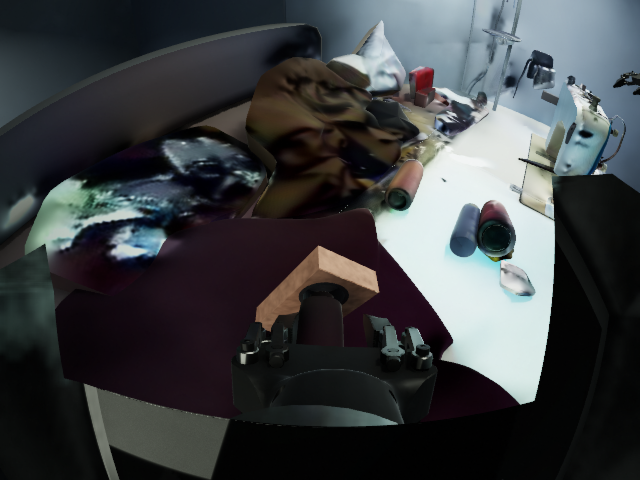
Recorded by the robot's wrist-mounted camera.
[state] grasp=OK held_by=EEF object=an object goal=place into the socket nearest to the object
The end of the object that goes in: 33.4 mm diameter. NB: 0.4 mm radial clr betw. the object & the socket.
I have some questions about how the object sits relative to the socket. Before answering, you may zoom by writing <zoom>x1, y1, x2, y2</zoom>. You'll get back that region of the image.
<zoom>260, 250, 380, 370</zoom>
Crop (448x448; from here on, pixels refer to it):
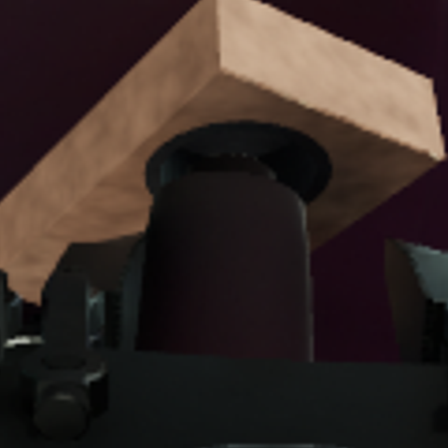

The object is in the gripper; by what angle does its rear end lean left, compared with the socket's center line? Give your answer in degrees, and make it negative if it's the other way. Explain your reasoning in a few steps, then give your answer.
Leading end at (230, 172)
30 mm back along its center line: (223, 300)
If it were straight, that would be at (235, 296)
The difference has a component of 11.7 px left
At about 5.02 px/mm, that's 11.7 / 5.02 = 2.3 mm
Its rear end leans asin(2.3 / 30) = 4° that way, so its leading end points right
So: +4

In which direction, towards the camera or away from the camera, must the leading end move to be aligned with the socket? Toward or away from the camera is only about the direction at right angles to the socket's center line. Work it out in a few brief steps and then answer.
Leading end at (230, 172), socket at (238, 176)
Gap along the axis ≈ 3.0 mm
Pushed straight in, it lands at (229, 161)
Its miss has a component of 15.3 px towards the camera
Scale that way ≈ 2.54 px/mm
Offset = 15.3 / 2.54 = 6.0 mm
So: Away

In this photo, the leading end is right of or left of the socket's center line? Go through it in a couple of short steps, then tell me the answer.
Leading end at (230, 172), socket at (238, 176)
Gap along the axis ≈ 3.0 mm
Pushed straight in, it lands at (229, 161)
Its miss has a component of 7.8 px left
Scale that way ≈ 4.6 px/mm
Offset = 7.8 / 4.6 = 1.7 mm
So: Left
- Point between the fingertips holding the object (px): (269, 248)
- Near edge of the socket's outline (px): (236, 130)
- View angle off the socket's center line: 57°
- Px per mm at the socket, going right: 4.6
